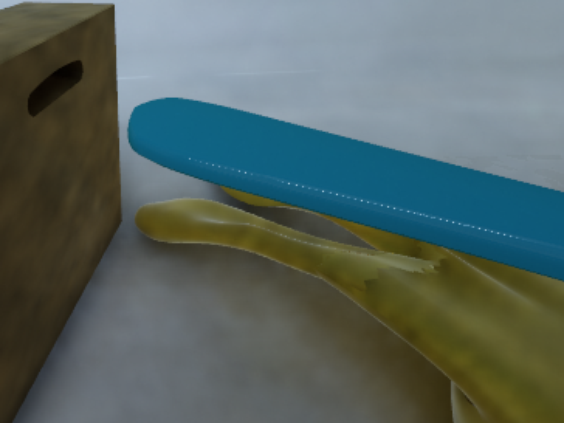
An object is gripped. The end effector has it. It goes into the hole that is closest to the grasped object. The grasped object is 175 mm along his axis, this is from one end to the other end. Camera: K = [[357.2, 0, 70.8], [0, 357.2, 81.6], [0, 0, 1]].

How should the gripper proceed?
Swing the object's back end 4 degrees toward the top of the picture and 7 degrees further from the camera, pivoting on its leading end. Move the object 4.5 mm toward the top of the picture and 6.3 mm nearer to the camera. Then push it straight in.
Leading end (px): (135, 115)
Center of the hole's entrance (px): (58, 83)
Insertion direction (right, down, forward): [-0.87, -0.12, 0.47]
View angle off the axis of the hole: 60 degrees
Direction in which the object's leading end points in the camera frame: [-0.79, -0.17, 0.58]
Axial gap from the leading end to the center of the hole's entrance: 17.1 mm
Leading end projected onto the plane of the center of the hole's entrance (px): (68, 104)
